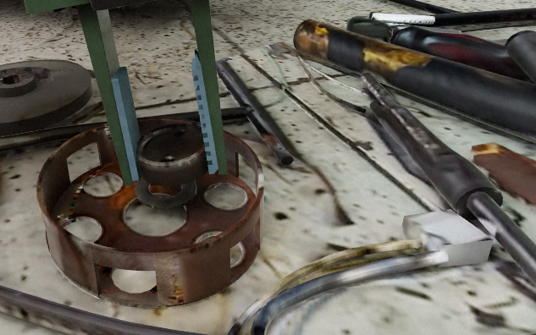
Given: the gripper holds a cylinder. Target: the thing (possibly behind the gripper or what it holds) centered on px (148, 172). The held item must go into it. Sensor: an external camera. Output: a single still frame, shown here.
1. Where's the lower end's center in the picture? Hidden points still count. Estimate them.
(176, 163)
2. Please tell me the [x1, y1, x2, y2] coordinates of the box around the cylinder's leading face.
[139, 144, 213, 186]
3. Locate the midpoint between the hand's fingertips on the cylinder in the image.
(176, 165)
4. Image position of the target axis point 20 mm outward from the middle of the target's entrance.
(145, 132)
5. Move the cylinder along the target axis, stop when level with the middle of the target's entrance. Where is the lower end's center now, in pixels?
(176, 168)
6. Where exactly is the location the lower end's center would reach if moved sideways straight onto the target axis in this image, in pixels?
(147, 167)
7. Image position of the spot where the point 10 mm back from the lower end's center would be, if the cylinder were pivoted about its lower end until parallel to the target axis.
(175, 144)
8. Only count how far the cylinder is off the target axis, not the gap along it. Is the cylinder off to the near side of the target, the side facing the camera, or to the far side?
far
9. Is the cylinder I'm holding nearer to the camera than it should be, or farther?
It's farther than it should be.
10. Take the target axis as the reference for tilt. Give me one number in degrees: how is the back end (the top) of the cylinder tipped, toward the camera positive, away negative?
-2°
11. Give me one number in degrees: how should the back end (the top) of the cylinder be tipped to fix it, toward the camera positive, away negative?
+2°
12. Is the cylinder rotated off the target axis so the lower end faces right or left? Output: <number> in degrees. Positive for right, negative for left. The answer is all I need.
8
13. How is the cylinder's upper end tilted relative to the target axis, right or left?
left
